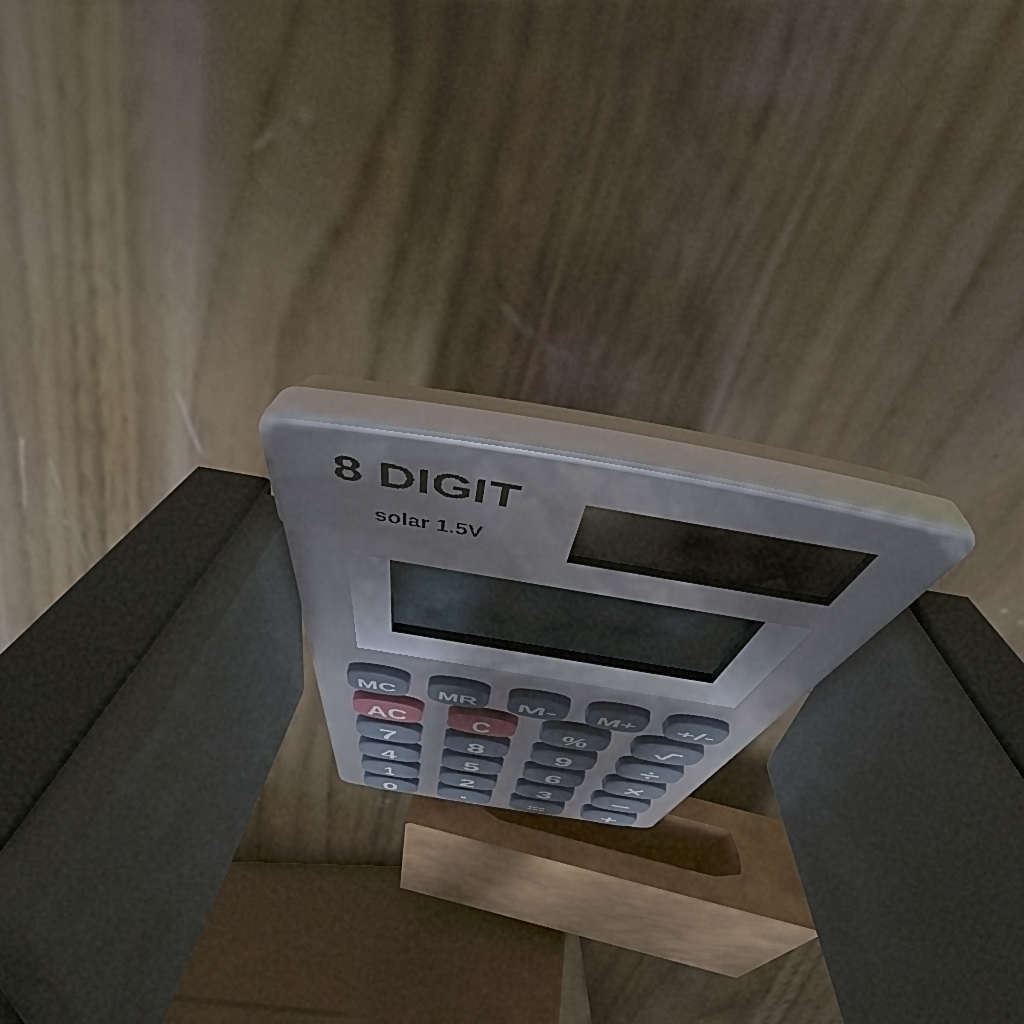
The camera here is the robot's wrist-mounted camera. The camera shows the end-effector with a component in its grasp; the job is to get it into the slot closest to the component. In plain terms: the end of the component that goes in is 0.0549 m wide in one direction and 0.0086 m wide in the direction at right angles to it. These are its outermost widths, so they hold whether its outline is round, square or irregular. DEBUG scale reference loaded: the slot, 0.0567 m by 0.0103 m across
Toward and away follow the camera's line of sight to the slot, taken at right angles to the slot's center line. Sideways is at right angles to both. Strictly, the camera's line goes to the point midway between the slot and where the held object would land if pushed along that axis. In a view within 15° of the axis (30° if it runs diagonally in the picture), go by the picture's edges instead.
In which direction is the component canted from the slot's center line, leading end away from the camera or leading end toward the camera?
Away
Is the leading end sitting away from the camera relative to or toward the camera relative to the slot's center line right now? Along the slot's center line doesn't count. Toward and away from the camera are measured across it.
Toward
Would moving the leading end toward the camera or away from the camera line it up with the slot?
Away
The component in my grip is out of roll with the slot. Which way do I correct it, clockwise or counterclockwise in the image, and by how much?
Clockwise, by 6°.
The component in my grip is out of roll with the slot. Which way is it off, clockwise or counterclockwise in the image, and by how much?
Counterclockwise, by 6°.
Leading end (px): (497, 789)
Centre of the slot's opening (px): (609, 823)
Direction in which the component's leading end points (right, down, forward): [-0.13, 0.63, 0.76]
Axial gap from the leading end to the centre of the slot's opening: 23.6 mm
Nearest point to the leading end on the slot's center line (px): (640, 776)
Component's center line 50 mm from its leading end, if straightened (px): (549, 626)
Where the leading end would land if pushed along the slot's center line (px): (482, 836)
